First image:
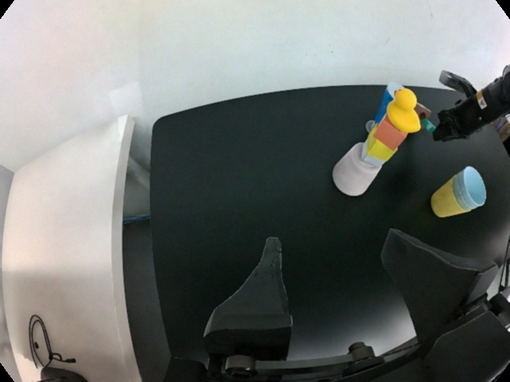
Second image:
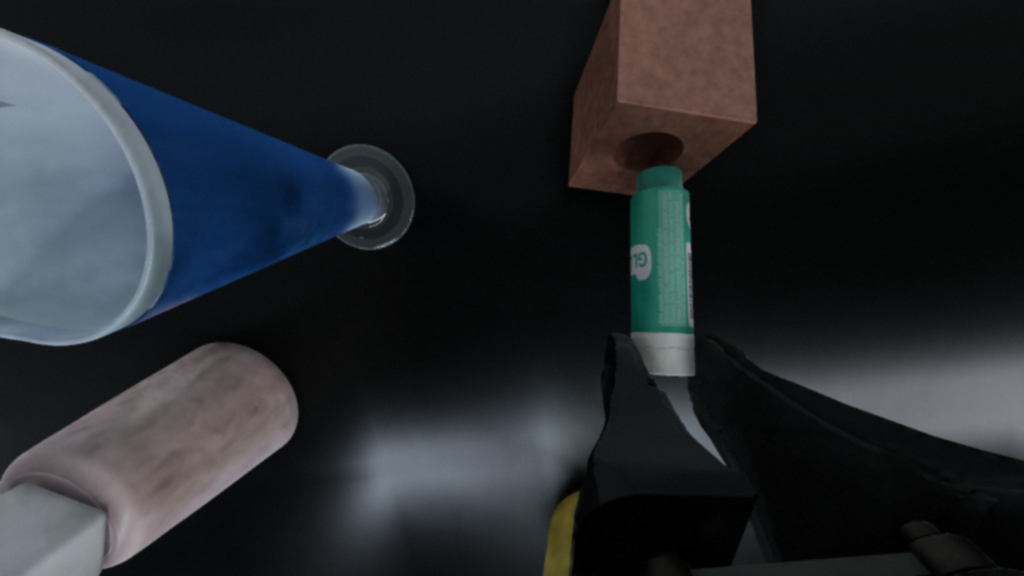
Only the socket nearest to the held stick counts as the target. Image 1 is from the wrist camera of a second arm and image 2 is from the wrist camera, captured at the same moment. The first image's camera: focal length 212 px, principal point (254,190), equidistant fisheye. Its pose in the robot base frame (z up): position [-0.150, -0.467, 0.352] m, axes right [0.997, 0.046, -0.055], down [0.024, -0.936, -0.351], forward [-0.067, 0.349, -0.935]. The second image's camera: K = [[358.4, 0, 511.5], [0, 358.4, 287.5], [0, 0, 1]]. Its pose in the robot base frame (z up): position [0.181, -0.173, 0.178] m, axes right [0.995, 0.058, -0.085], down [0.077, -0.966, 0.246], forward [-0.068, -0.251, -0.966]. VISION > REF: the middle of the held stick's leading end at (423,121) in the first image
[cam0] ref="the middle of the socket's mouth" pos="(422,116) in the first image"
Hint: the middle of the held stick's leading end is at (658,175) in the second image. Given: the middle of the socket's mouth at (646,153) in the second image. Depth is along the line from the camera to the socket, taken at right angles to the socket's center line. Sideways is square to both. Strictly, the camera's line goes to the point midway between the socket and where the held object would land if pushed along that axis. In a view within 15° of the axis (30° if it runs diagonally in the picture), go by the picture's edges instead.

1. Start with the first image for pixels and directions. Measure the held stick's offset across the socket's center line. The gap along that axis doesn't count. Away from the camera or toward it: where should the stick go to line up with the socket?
Toward it
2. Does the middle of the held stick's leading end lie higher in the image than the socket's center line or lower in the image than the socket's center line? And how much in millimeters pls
Lower, 8 mm
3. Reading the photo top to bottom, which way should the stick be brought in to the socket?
Toward the top
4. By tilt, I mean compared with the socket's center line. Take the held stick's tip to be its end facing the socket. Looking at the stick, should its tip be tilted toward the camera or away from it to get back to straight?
away
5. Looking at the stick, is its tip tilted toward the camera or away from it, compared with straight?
toward
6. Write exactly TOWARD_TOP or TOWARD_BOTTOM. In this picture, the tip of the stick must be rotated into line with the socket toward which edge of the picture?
TOWARD_BOTTOM
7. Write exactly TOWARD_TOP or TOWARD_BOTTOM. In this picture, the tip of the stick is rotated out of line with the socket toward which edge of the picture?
TOWARD_TOP
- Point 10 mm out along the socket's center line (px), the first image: (424,118)
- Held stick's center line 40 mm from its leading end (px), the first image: (432,130)
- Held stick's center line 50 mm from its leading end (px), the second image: (661,317)
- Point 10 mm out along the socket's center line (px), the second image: (646,181)
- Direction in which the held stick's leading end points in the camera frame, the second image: [0.04, -0.99, 0.15]
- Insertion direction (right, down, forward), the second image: [0.09, -0.98, 0.20]
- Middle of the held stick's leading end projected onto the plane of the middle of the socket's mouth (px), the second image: (658,172)
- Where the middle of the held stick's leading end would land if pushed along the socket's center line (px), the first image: (423,121)
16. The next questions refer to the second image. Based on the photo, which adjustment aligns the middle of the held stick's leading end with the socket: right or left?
Left
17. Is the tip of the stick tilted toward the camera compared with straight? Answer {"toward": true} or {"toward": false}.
{"toward": true}
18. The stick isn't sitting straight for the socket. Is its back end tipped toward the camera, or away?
Away
